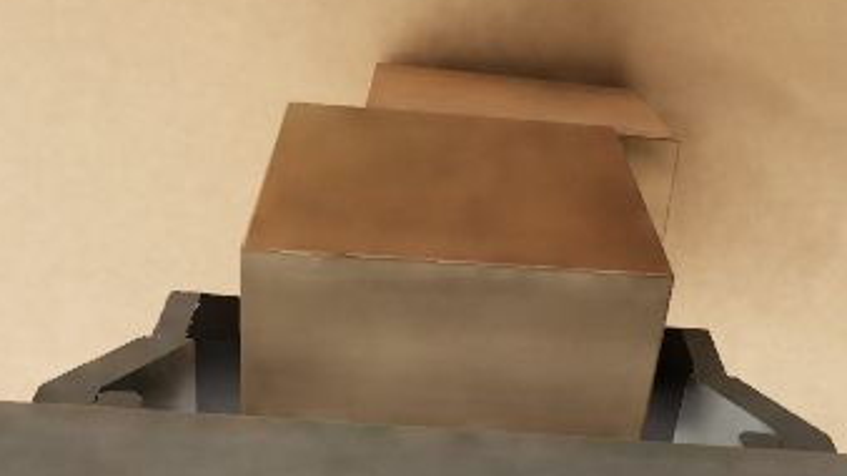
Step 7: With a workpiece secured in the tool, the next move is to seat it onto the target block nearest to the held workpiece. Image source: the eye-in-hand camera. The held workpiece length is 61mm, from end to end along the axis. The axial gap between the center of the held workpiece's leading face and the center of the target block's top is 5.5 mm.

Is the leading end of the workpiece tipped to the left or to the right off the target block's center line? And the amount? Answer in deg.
Right, 1°
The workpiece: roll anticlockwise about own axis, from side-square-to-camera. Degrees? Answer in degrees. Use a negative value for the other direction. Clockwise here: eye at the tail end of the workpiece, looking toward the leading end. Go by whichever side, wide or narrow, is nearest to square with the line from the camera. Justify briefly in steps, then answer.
Across its leading end, its midline runs from [284, 251] to [590, 273]
Square to the camera, that would run from [284, 265] to [592, 259]
So it's rolled about 6° clockwise
=> -6
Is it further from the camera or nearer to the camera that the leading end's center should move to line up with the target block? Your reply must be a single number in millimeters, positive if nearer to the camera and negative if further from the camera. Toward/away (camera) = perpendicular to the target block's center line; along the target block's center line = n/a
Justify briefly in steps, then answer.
Leading end at [439, 262], target block at [506, 272]
Gap along the axis ≈ 5.5 mm
Pushed straight on, it lands at [439, 254]
Its miss has a component of 27.0 px nearer to the camera
Scale that way ≈ 4.93 px/mm
Offset = 27.0 / 4.93 = 5.5 mm
=> -5.5
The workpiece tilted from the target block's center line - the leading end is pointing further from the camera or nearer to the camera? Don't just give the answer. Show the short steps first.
If it were straight, the workpiece would be seen about 17° from end-on
It's seen about 26° from end-on
Its tail end leans 26 - 17 = 9° further from the camera, so its leading end points nearer to the camera
=> Nearer
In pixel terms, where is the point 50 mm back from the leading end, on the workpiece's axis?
[443, 406]
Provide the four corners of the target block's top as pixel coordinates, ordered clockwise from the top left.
[360, 105], [683, 138], [636, 421], [341, 398]
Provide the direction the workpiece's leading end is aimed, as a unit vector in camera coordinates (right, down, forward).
[-0.06, -0.51, 0.86]
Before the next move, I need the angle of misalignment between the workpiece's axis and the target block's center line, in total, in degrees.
9°
